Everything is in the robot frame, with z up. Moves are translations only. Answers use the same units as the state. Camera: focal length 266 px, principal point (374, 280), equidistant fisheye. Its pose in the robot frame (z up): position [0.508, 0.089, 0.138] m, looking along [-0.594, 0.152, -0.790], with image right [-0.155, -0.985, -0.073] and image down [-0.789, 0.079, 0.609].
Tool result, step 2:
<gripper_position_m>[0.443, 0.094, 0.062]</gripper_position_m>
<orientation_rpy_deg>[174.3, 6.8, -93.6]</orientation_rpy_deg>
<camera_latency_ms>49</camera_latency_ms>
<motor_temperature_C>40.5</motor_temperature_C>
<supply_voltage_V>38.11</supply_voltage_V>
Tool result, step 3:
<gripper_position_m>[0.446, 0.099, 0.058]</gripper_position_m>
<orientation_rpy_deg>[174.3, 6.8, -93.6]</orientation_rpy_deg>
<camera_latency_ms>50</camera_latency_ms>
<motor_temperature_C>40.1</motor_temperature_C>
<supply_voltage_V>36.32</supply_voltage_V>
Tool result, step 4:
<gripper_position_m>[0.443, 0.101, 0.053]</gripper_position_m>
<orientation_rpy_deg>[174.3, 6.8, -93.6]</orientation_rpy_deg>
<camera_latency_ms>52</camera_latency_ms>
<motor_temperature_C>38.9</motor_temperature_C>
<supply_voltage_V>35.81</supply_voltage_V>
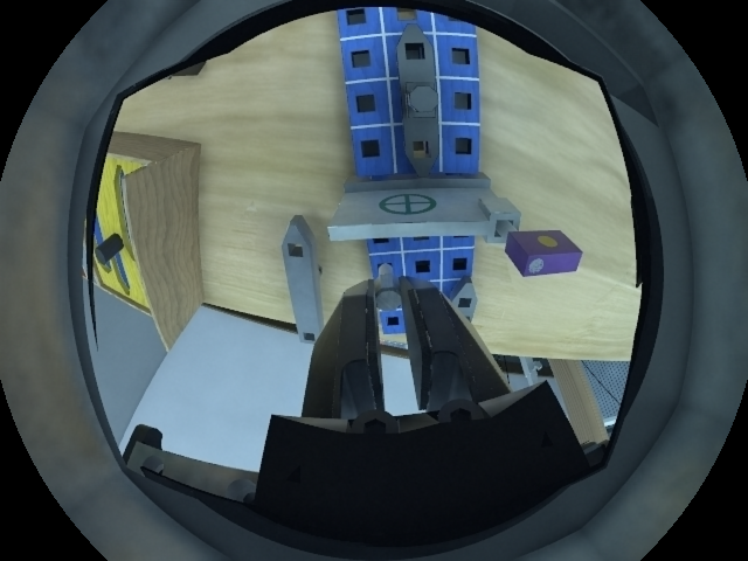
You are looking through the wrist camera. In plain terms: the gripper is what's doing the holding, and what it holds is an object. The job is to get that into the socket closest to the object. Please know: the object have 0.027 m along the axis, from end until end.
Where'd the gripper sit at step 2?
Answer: [0.443, 0.094, 0.062]
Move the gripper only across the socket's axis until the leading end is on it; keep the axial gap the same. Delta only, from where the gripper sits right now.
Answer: [0.002, 0.004, 0.000]
